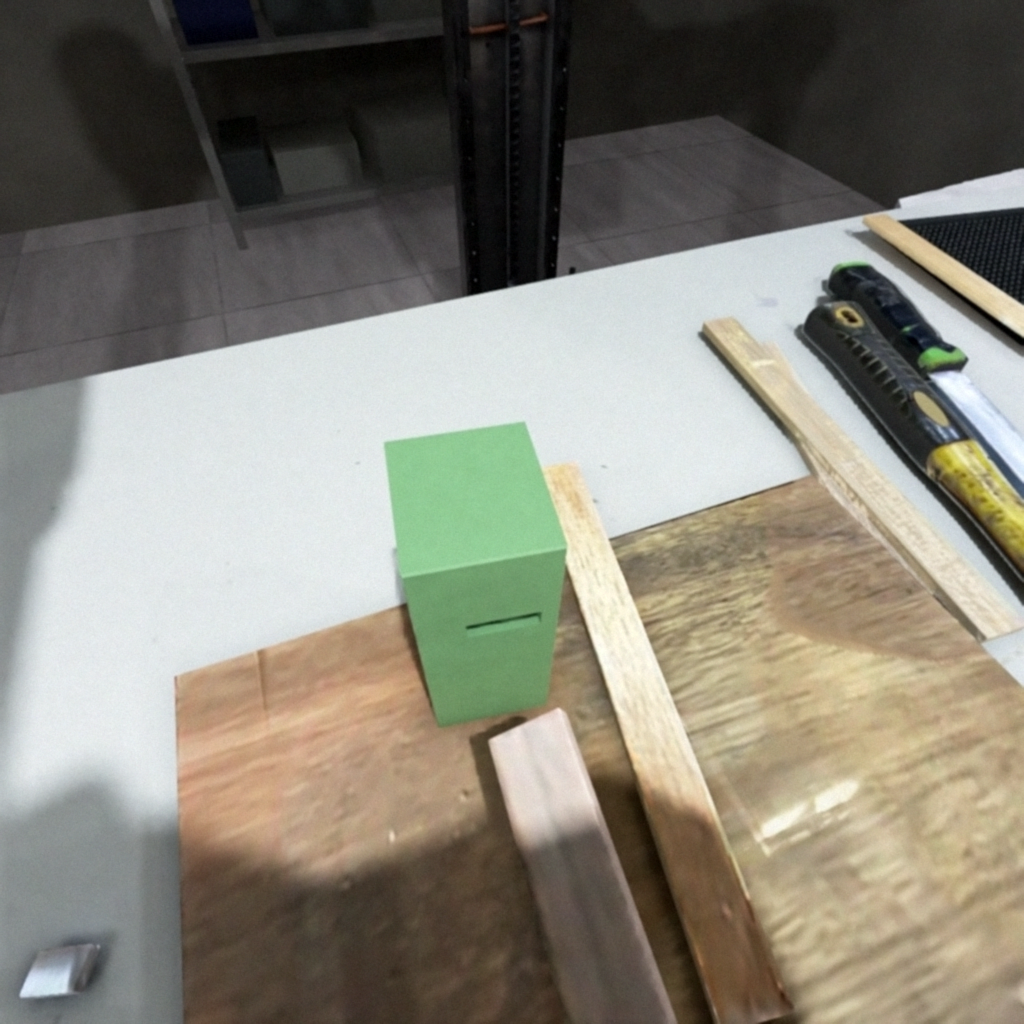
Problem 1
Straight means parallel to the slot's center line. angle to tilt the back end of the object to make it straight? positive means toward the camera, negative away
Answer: +2°
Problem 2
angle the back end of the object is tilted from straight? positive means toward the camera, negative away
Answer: -2°
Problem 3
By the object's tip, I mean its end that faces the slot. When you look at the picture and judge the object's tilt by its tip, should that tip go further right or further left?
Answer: The tip should go further right.
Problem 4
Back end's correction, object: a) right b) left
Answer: b
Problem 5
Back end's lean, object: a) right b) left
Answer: a
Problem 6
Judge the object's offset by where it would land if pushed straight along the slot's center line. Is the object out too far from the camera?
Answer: Yes
